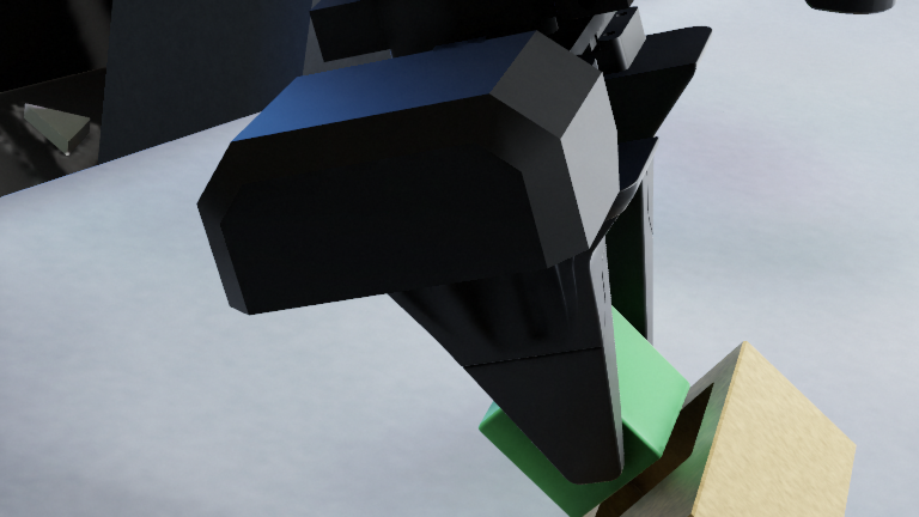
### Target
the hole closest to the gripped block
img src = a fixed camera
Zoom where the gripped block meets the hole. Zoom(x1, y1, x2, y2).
zoom(520, 227, 810, 517)
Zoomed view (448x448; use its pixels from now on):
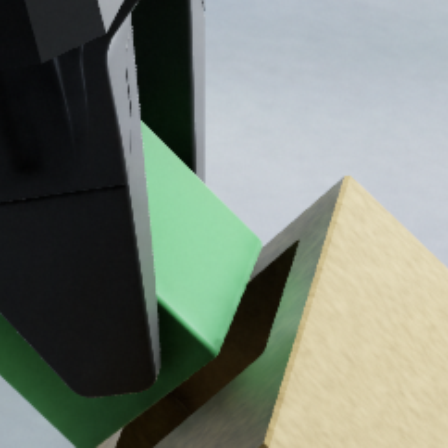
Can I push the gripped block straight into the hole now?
No. Twist the gripped block 6° counterclockwise, as seen from its rear end. Move the gripped block 2.5 mm towards the camera. Then guide it straight in.
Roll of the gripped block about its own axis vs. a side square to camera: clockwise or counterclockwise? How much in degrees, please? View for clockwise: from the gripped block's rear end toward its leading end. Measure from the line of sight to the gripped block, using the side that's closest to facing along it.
Clockwise, 33°
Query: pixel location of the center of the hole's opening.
(200, 363)
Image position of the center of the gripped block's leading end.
(182, 356)
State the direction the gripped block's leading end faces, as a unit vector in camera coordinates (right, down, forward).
[0.71, 0.69, 0.11]
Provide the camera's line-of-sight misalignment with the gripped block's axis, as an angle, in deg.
77°
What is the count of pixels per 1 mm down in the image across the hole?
7.6
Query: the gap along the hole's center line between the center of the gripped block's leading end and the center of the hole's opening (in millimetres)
1.9 mm
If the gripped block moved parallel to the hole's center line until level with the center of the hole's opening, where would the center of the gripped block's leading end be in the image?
(192, 365)
